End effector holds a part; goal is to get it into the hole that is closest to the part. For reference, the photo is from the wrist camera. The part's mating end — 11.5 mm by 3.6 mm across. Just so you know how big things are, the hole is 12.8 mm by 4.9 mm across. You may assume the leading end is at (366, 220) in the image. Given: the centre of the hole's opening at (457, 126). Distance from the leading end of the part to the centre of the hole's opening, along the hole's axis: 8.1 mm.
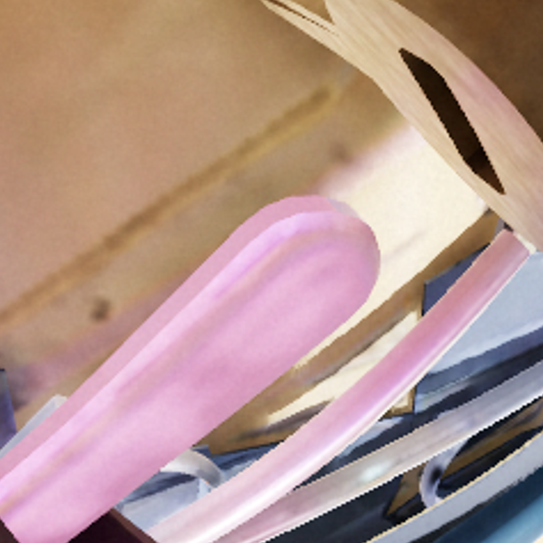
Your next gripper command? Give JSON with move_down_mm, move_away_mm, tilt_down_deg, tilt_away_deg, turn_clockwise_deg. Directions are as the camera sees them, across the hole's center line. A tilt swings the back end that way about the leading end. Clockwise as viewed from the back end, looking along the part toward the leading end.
{"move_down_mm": -0.3, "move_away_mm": -2.9, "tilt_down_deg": 1, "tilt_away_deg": -1, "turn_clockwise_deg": 2}
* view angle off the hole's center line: 77°
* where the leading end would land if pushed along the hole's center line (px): (453, 137)
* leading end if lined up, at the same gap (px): (364, 215)
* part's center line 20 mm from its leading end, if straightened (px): (149, 416)
